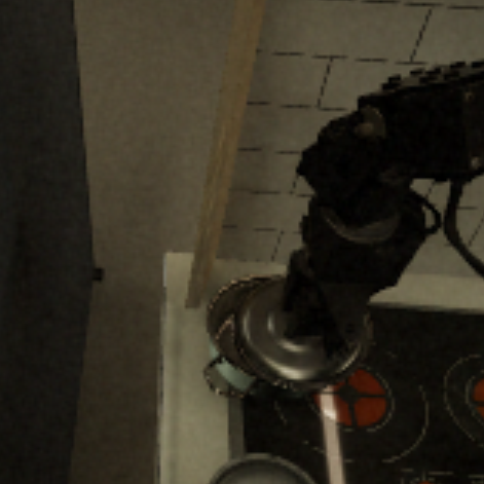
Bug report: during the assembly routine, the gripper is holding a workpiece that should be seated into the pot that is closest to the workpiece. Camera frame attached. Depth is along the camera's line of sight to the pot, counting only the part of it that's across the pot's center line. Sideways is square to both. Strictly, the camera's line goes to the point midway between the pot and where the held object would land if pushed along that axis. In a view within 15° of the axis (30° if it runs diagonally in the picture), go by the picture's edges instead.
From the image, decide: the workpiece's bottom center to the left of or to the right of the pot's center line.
Right

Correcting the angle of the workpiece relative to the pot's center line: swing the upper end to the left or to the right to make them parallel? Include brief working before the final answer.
Bottom at (300, 329)
10 mm back along its center line: (301, 321)
If it were straight, that would be at (304, 319)
The difference has a component of 2.2 px to the left
At about 1.59 px/mm, that's 2.2 / 1.59 = 1.4 mm
Its upper end leans asin(1.4 / 10) = 8° that way, so its bottom points to the right
=> Right

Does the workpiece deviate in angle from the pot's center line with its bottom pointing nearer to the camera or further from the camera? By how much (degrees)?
12° further

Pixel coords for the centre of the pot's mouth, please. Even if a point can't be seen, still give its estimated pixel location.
(277, 325)

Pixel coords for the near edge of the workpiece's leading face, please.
(282, 388)

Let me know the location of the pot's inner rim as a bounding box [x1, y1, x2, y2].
[211, 276, 344, 380]

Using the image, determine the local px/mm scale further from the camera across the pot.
1.1

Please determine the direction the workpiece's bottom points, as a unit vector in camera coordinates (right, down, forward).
[0.16, 0.56, 0.81]

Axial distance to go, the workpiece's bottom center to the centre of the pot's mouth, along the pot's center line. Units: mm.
Unclear at this size: about 0 to 43 mm. A closer look would settle it.

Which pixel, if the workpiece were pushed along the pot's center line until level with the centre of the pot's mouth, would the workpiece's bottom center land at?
(294, 345)
